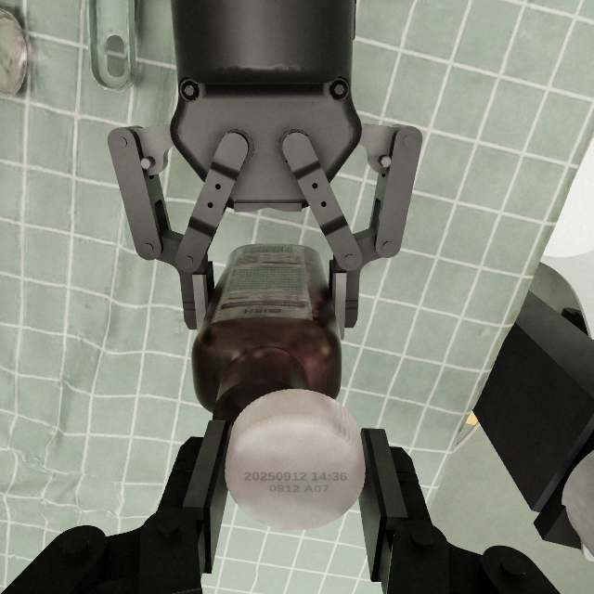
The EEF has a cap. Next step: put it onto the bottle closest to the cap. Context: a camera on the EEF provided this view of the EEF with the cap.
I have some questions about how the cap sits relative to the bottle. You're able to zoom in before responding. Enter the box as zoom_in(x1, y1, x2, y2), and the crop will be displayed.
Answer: zoom_in(180, 260, 430, 510)
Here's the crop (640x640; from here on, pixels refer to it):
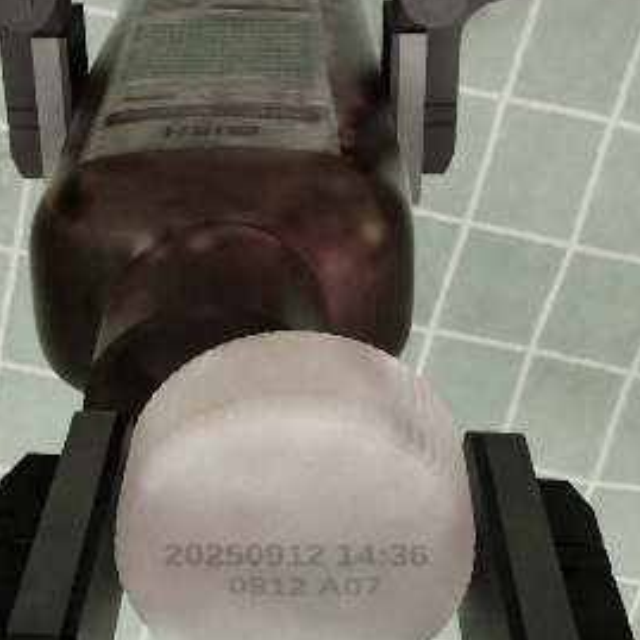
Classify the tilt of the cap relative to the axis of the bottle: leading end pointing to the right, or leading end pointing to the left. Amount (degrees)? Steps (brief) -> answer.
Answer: Leading end at (296, 473)
10 mm back along its center line: (295, 529)
If it were straight, that would be at (296, 529)
The difference has a component of 1.9 px to the left
At about 8.61 px/mm, that's 1.9 / 8.61 = 0.2 mm
Its back end leans asin(0.2 / 10) = 1° that way, so its leading end points to the right
Final answer: Right, 1 deg
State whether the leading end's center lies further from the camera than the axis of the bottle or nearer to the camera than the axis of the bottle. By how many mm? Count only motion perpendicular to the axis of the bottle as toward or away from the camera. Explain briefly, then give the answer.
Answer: Leading end at (296, 473), bottle at (210, 415)
Gap along the axis ≈ 14.7 mm
Pushed straight on, it lands at (294, 402)
Its miss has a component of 15.9 px nearer to the camera
Scale that way ≈ 6.22 px/mm
Offset = 15.9 / 6.22 = 2.6 mm
Final answer: Nearer, 2.6 mm
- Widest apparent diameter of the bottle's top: 256 px
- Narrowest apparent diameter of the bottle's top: 213 px
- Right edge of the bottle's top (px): (339, 419)
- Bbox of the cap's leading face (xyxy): [127, 328, 463, 604]
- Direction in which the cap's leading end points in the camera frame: [0.01, -0.37, 0.93]
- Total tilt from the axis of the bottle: 1 deg
